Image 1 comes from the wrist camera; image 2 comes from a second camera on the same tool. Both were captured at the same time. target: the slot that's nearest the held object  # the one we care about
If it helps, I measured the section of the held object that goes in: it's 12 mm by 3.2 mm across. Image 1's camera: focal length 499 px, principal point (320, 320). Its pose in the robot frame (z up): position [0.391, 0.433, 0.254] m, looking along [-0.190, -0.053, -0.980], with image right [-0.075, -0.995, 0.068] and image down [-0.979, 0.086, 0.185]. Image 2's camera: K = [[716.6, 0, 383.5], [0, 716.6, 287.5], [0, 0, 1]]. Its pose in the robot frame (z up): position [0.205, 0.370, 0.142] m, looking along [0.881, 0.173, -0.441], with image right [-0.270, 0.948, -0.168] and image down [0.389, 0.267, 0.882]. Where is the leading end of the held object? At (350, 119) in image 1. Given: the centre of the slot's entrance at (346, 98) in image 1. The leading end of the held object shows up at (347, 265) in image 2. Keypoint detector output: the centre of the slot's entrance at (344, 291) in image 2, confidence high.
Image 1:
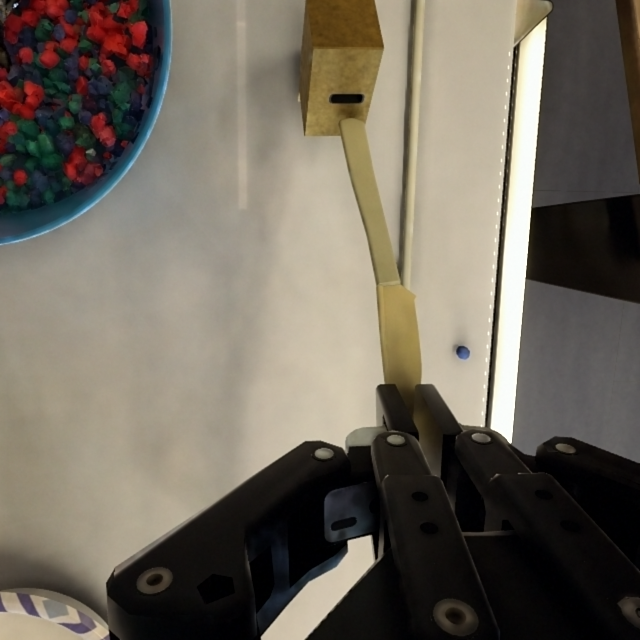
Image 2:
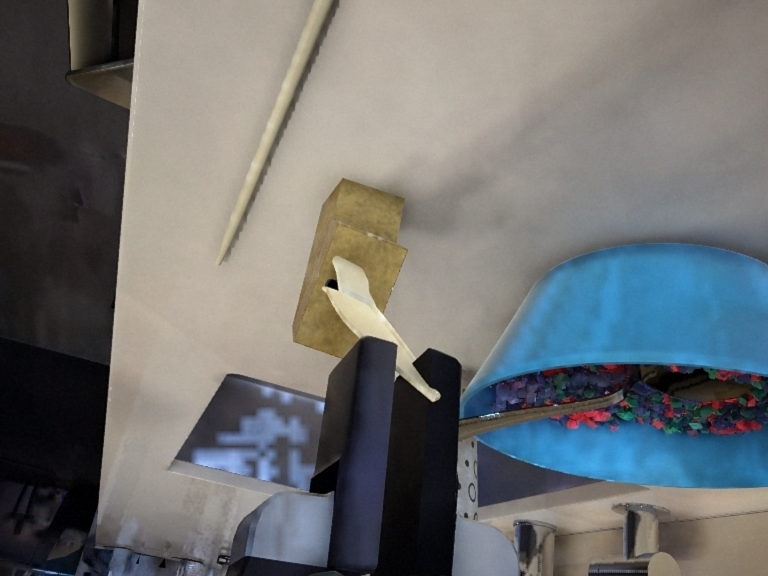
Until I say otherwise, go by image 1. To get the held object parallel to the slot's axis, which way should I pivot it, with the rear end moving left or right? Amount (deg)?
Left, 0.6°

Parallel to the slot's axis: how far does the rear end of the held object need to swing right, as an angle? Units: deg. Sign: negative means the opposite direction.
-0.6

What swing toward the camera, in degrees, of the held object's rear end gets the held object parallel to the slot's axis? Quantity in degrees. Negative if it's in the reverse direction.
-1.1

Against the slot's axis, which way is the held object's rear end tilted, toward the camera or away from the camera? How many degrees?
Toward, 1.1°

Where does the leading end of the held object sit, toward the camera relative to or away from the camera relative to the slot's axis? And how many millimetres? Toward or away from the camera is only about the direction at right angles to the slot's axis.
Away, 9.9 mm

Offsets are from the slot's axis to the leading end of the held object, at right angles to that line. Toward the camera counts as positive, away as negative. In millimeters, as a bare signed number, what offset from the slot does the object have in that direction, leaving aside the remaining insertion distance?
-9.9

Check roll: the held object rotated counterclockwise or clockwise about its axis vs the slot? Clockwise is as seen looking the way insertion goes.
Clockwise

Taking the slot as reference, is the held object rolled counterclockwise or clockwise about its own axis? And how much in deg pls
Clockwise, 6.4°

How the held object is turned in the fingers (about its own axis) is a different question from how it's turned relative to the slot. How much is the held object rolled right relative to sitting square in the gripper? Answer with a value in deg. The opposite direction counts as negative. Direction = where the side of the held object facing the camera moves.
+10.6
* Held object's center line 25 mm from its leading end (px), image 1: (358, 164)
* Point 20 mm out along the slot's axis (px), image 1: (352, 135)
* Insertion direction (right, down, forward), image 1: [-0.10, -0.92, 0.37]
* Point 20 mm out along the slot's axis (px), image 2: (349, 300)
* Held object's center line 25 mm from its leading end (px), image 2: (352, 275)
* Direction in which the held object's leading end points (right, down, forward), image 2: [-0.12, -0.17, 0.98]
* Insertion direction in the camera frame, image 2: [-0.14, -0.15, 0.98]
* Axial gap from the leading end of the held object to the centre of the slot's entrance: 2.1 mm
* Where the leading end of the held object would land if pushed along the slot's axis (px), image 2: (346, 264)
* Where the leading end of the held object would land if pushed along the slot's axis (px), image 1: (349, 115)

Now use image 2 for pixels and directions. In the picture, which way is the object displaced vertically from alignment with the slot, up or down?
Up

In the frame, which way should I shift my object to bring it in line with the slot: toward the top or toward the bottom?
bottom
